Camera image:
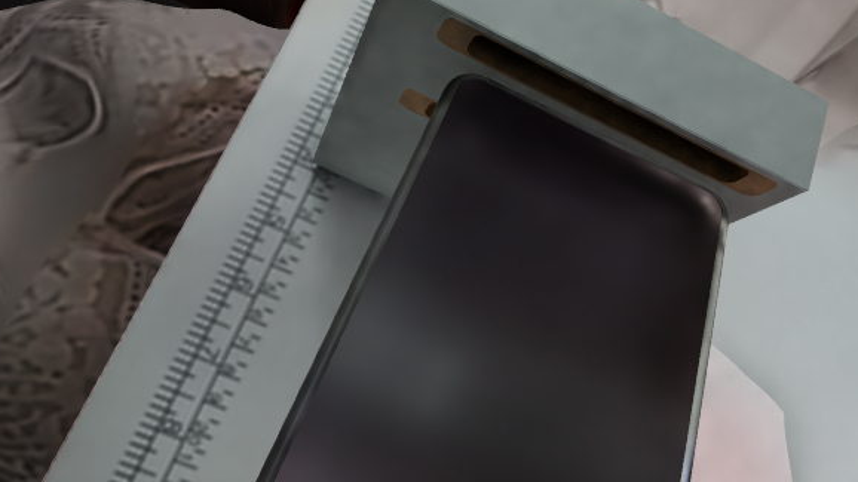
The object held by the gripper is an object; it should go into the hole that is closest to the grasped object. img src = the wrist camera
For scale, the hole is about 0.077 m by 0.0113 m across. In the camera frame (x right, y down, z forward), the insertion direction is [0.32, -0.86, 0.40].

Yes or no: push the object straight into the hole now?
No. Swing the object's tail end 2 degrees to the left and 16 degrees further from the camera, pivoting on its leading end. Turn it 3 degrees clockwise, as seen from its tail end. Shift the object 2.0 mm to the right and 3.6 mm nearer to the camera. Then guide it straight in.

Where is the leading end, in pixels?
(591, 140)

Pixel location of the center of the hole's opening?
(610, 113)

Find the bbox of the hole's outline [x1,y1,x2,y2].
[463, 32, 752, 185]

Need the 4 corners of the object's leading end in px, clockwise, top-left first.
(471, 65), (723, 189), (702, 209), (458, 91)

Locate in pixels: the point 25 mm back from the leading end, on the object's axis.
(568, 217)

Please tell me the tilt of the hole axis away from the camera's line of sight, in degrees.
62

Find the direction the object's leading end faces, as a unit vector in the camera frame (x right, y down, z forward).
[0.25, -0.72, 0.65]

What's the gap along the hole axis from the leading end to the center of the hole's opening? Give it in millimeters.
6.9 mm

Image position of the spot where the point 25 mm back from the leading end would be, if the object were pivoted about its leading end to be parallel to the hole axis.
(560, 230)

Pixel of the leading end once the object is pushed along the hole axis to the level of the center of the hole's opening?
(600, 117)

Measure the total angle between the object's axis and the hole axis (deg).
17
